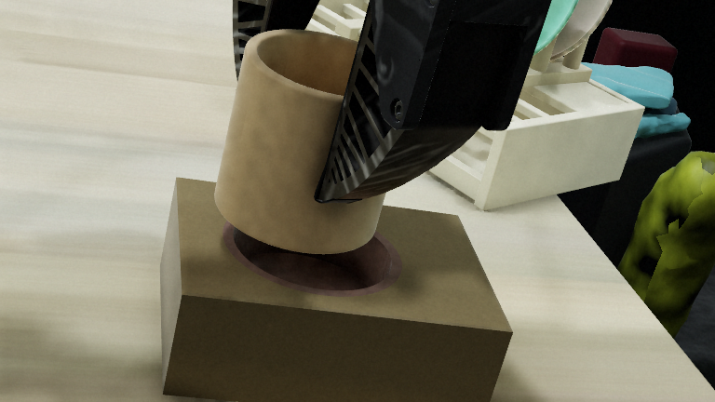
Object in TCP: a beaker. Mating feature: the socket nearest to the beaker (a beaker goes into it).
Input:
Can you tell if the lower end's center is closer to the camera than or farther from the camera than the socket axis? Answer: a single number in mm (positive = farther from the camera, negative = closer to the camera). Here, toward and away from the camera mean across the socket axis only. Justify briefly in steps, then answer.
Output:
Lower end at [295, 211], socket at [313, 247]
Gap along the axis ≈ 17.0 mm
Pushed straight in, it lands at [285, 252]
Its miss has a component of 11.7 px closer to the camera
Scale that way ≈ 1.3 px/mm
Offset = 11.7 / 1.3 = 9.0 mm
So: -9.0
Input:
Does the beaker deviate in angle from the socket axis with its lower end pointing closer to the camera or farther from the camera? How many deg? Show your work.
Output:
Lower end at [295, 211]
50 mm back along its center line: [327, 82]
If it were straight, that would be at [325, 80]
The difference has a component of 1.3 px closer to the camera
At about 1.04 px/mm, that's 1.3 / 1.04 = 1.2 mm
Its back end leans asin(1.2 / 50) = 1° that way, so its lower end points farther from the camera
So: farther, 1°
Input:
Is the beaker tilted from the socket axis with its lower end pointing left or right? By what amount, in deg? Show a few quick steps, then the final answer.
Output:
Lower end at [295, 211]
50 mm back along its center line: [327, 82]
If it were straight, that would be at [325, 80]
The difference has a component of 1.8 px right
At about 3.0 px/mm, that's 1.8 / 3.0 = 0.6 mm
Its back end leans asin(0.6 / 50) = 1° that way, so its lower end points left
So: left, 1°
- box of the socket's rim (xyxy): [233, 207, 391, 290]
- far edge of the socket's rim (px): [320, 212]
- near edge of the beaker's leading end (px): [285, 250]
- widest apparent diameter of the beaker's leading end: 165 px
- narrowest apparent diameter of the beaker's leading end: 77 px
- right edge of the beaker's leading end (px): [375, 230]
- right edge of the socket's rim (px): [391, 265]
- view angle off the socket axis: 62°
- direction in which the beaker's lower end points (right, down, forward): [-0.23, 0.86, 0.45]
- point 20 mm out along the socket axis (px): [324, 198]
